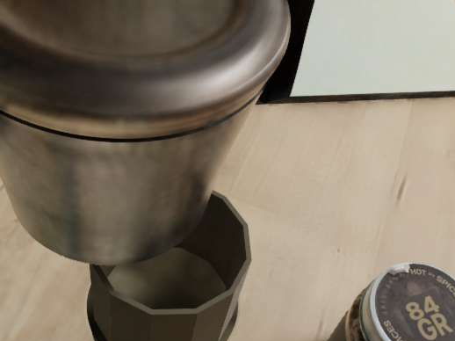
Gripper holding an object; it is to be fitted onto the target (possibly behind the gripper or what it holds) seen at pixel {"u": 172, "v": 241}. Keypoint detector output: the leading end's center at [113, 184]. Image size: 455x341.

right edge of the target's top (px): [252, 244]
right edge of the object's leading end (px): [208, 191]
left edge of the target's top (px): [87, 238]
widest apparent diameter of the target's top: 163 px
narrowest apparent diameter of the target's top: 137 px
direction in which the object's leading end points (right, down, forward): [-0.23, 0.57, 0.79]
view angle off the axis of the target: 31.5 degrees
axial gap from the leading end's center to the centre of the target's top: 10 mm
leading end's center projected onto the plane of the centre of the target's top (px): [113, 206]
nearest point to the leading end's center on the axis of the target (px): [175, 221]
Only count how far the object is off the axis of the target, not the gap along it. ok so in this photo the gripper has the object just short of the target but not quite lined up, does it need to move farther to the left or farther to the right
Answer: farther to the right
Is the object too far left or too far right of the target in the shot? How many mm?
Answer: Left, 16 mm
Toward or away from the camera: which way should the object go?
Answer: Toward the camera
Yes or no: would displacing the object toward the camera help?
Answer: Yes
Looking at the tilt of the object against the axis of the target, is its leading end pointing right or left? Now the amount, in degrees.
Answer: 1.3 degrees left
